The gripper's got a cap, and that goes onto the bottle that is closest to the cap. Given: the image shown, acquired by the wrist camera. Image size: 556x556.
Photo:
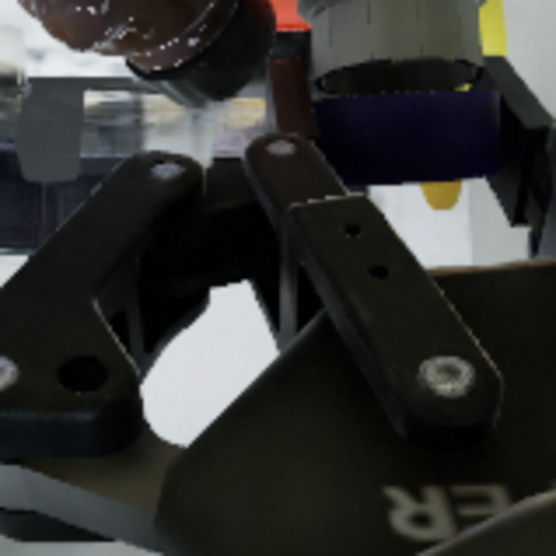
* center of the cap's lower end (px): (398, 96)
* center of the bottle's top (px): (399, 80)
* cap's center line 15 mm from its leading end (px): (400, 169)
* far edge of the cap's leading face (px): (399, 100)
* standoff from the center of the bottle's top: 3 mm
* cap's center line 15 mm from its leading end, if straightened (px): (402, 169)
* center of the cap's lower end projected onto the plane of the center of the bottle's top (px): (397, 81)
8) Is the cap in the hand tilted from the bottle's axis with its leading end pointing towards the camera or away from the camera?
towards
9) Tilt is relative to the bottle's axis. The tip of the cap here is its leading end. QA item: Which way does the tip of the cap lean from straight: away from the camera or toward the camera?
The tip leans 9.3° toward the camera.
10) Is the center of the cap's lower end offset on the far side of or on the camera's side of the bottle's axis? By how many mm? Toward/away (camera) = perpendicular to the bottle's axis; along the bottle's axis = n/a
Unclear from this view: probably between 6 mm to the camera's side and 7 mm to the far side. I'd look again from closer, or from another side.
